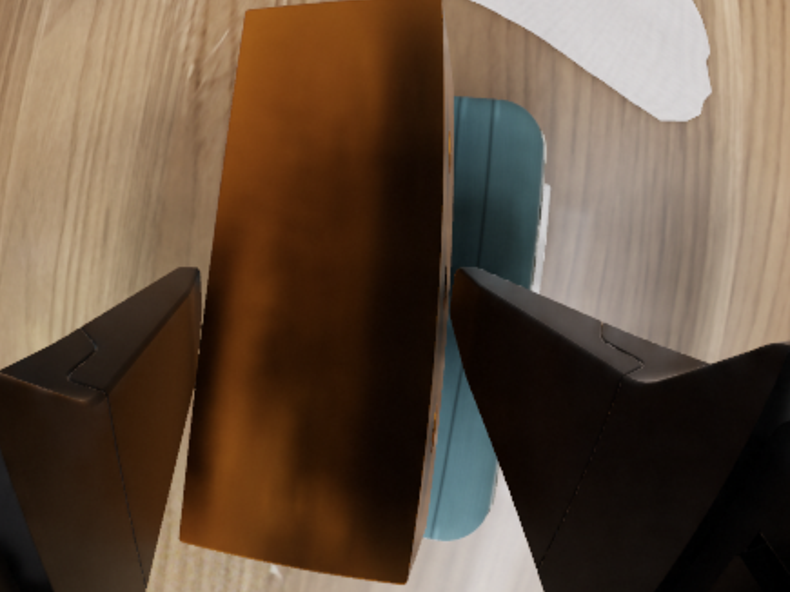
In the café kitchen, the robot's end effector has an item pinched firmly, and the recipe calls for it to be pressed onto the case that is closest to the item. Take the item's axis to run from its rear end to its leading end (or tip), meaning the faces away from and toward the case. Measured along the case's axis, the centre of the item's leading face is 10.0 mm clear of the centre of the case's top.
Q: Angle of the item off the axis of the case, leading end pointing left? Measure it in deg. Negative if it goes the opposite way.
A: 1
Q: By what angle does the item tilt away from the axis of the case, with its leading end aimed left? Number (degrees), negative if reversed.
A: 1
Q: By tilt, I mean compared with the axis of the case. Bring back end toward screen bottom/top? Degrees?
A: Toward screen bottom, 10°
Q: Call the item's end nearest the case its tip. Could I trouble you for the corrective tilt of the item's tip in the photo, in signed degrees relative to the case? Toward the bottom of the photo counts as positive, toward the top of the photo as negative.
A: -10°
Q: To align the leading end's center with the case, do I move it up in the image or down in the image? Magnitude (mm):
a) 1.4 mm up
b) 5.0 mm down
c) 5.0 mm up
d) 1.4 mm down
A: b
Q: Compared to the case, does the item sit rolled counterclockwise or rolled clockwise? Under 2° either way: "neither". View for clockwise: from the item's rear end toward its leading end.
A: Counterclockwise
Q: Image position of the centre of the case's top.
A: [366, 312]
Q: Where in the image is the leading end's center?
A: [361, 294]
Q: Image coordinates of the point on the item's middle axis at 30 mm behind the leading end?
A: [331, 271]
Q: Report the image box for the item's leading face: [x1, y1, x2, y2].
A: [255, 86, 453, 528]
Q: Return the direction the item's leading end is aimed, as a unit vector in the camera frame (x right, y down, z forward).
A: [0.33, 0.26, 0.91]
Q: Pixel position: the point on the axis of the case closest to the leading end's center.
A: [357, 315]
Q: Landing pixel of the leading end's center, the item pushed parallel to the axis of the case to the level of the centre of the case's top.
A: [369, 292]
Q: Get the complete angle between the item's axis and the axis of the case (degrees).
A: 10°
